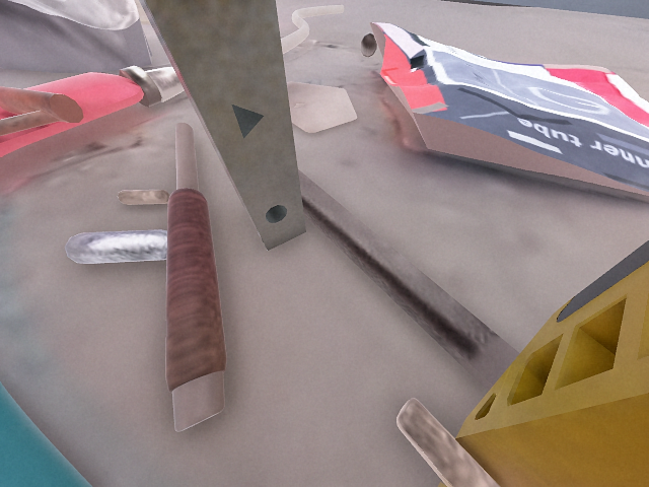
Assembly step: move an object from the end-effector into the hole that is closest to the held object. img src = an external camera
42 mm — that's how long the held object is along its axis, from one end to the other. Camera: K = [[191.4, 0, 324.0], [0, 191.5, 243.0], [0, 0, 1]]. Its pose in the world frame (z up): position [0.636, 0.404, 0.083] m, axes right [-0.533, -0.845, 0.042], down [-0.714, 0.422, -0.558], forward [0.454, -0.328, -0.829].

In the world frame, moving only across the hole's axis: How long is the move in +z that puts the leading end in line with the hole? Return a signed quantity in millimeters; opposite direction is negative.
2

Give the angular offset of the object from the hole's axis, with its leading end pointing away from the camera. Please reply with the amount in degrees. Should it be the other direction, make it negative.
8

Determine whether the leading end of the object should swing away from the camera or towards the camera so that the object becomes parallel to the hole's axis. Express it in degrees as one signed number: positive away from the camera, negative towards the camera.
-8

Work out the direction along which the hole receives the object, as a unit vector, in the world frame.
[1.00, 0.00, 0.00]

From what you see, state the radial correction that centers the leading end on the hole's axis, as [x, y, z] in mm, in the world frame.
[0.0, 0.8, 2.4]

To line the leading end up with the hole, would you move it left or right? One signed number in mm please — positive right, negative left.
0

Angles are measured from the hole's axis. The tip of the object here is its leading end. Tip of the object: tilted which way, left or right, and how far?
12° to the left

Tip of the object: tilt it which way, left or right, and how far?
12° to the right

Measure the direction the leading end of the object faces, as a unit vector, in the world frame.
[0.97, 0.16, -0.19]

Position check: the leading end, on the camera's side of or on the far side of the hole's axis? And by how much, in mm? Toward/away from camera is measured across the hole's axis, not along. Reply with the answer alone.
3 mm to the far side

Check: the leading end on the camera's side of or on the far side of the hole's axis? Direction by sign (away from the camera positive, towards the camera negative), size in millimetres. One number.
3

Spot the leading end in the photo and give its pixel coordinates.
(403, 408)

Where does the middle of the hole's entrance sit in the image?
(276, 214)

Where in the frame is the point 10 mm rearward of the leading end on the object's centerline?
(443, 452)

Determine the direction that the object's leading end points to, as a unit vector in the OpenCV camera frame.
[-0.66, -0.52, 0.54]

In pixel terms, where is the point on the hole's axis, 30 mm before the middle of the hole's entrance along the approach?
(313, 271)

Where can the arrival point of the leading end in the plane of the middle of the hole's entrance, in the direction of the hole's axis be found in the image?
(279, 217)

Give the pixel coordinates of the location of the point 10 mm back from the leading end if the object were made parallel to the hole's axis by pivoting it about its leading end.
(435, 456)

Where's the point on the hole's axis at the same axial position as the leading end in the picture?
(405, 412)
